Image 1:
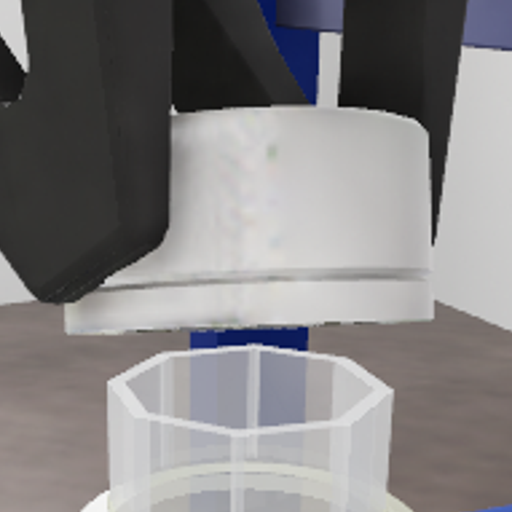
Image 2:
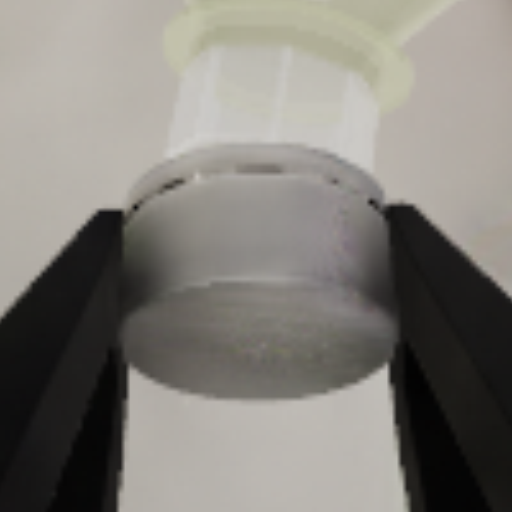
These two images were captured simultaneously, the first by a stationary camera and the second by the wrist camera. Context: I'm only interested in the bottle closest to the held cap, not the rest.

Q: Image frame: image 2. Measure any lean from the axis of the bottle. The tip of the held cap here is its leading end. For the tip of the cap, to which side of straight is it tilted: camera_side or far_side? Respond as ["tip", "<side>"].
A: ["tip", "far_side"]
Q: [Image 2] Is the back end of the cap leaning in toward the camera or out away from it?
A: toward
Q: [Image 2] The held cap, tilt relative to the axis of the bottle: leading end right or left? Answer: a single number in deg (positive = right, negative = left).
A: -9.2
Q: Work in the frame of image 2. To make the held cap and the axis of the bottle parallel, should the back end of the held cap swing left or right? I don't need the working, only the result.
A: Left
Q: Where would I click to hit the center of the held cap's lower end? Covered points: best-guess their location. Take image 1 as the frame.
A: [245, 327]
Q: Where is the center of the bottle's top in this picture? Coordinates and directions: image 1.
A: [248, 385]
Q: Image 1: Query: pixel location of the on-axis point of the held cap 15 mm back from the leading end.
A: [241, 149]
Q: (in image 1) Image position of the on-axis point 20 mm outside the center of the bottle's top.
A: [253, 153]
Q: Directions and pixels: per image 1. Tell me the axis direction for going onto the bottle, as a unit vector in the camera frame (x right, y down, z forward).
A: [0.03, 0.93, 0.37]
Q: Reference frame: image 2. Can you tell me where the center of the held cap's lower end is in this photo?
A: [256, 217]
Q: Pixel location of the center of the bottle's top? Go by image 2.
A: [267, 174]
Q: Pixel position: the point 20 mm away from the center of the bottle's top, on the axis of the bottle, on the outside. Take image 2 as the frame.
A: [238, 347]
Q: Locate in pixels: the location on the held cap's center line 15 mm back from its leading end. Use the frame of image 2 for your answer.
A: [257, 342]
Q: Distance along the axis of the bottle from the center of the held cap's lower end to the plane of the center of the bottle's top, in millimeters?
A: 5.4 mm
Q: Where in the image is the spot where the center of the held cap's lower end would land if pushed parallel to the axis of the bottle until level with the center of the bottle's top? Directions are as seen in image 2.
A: [263, 173]
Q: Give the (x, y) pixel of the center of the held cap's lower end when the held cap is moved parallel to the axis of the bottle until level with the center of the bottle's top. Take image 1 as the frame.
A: [244, 386]
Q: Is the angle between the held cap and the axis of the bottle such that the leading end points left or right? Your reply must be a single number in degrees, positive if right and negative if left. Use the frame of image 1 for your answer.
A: 2.5
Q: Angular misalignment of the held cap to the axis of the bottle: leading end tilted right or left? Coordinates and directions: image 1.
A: Right
